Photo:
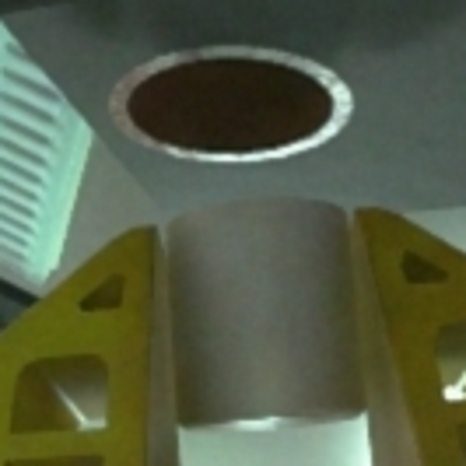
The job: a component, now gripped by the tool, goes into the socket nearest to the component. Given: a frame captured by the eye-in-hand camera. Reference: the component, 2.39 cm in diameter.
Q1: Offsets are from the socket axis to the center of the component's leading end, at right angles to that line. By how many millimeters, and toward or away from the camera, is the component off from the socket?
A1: 3.3 mm away from the camera.

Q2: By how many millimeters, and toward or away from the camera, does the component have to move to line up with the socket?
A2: 3.3 mm toward the camera.

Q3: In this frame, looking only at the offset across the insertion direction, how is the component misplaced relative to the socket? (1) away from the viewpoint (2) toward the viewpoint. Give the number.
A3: 1

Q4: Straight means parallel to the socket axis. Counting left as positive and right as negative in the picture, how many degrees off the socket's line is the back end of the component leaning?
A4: -3°

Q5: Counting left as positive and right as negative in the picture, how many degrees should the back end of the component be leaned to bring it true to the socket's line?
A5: 3°

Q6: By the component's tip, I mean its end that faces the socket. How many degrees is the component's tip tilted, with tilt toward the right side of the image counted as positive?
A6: -3°

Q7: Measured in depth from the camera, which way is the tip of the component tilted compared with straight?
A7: Toward the camera

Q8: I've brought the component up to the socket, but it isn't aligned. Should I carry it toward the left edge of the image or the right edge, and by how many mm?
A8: The left edge, 3.4 mm

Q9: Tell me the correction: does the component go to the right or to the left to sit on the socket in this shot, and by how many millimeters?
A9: To the left, 3.4 millimeters
